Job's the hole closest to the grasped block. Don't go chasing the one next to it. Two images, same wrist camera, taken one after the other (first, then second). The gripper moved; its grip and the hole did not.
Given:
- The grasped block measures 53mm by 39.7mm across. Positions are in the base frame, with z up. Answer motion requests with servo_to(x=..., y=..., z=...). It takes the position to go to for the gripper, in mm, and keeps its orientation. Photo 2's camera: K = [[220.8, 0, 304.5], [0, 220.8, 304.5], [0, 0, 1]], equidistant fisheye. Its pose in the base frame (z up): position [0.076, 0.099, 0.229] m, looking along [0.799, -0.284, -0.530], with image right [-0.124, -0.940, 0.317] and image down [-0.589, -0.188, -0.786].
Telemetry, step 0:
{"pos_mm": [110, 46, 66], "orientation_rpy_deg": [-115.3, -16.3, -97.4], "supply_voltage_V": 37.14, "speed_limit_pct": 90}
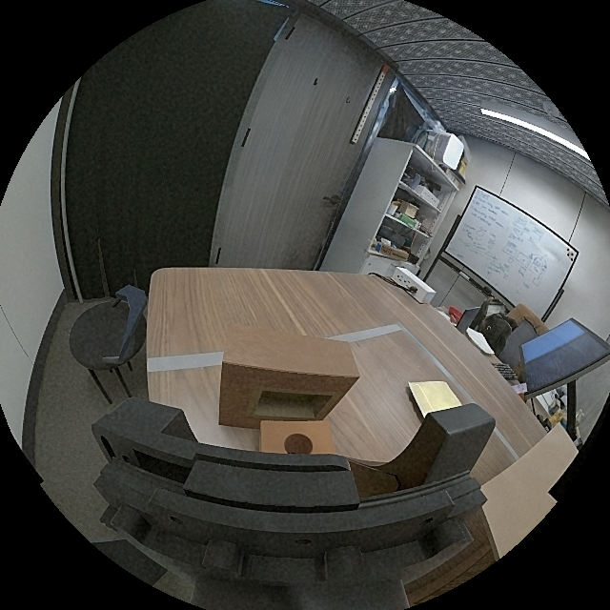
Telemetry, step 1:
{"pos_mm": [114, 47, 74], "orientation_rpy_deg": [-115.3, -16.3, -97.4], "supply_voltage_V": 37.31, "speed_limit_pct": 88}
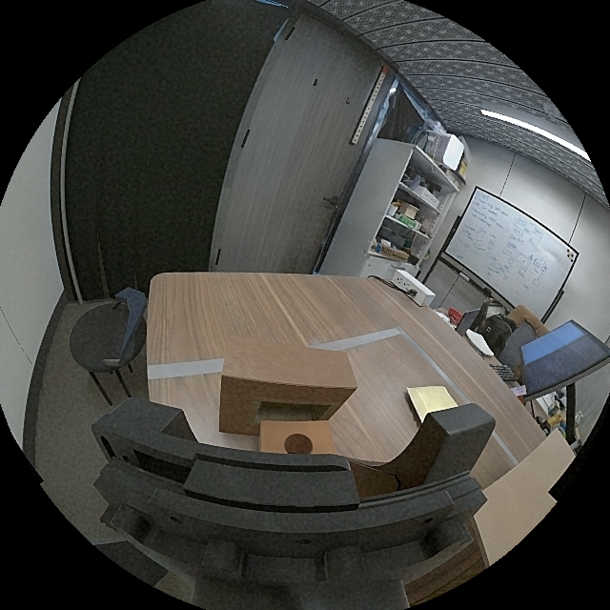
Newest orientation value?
[-115.3, -16.3, -97.4]
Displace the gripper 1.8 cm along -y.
servo_to(x=114, y=29, z=74)
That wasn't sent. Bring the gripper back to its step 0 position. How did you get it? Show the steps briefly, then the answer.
Now at [114, 47, 74]
Move by [-4, -1, -8]
x: 114 - 4 = 110
y: 47 - 1 = 46
z: 74 - 8 = 66
Answer: servo_to(x=110, y=46, z=66)
